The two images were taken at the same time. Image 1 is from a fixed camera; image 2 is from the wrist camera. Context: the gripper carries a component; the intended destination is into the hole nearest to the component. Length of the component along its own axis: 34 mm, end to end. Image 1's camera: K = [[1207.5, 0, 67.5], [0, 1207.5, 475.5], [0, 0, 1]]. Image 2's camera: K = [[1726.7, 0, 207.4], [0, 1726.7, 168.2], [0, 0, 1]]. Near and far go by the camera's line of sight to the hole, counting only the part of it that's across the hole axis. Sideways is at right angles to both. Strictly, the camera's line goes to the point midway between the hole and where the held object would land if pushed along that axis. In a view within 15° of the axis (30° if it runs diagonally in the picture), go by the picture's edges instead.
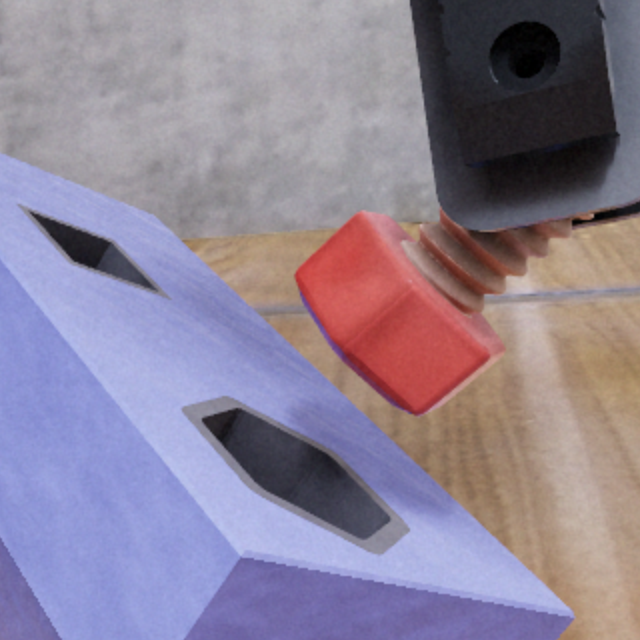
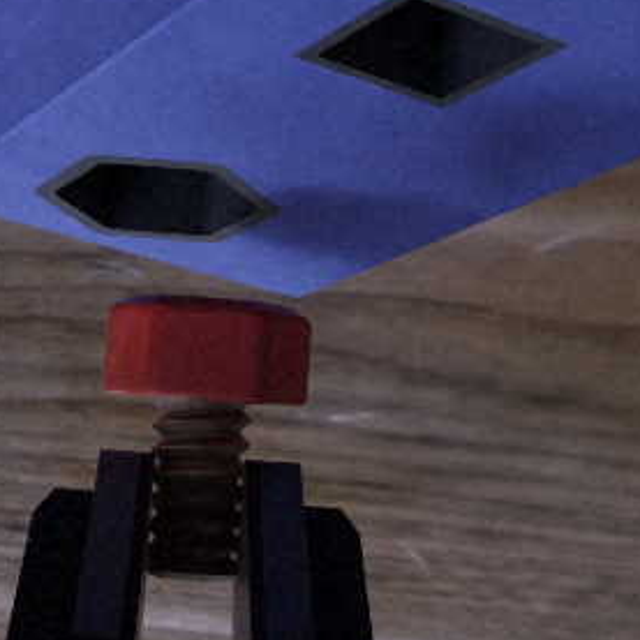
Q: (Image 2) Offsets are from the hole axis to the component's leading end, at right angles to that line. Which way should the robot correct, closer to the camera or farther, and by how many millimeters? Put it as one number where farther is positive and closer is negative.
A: +3.7 mm
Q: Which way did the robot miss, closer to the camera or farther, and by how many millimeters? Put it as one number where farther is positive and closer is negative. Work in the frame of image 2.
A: -3.7 mm
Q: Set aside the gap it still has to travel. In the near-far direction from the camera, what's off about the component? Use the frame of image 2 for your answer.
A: It's too near the camera.
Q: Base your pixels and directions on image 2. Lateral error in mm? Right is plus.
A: 8.0 mm
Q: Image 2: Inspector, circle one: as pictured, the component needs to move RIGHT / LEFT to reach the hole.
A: Left
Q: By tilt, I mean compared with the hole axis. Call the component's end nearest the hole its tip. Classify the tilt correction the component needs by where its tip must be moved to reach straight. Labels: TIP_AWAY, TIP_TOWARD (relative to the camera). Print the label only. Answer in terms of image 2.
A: TIP_AWAY
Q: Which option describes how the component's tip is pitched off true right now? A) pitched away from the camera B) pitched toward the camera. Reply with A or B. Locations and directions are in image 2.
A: B
